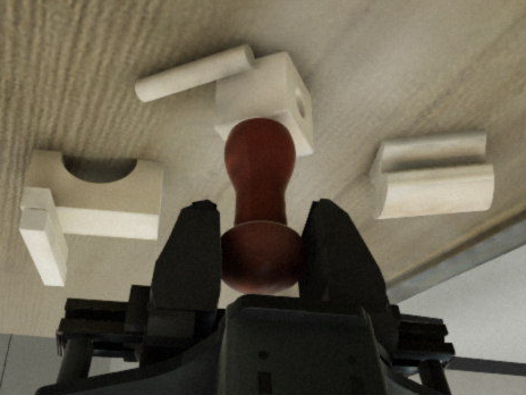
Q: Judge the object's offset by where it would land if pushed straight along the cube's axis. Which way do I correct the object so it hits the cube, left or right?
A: right

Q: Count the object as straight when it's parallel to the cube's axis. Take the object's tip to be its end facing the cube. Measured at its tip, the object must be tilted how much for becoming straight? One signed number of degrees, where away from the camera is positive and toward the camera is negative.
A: -8°

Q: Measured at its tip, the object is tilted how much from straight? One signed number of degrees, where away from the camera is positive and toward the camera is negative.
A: +8°

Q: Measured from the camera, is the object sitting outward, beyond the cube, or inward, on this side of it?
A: Inward

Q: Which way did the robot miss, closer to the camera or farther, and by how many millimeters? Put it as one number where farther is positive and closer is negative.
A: -12 mm
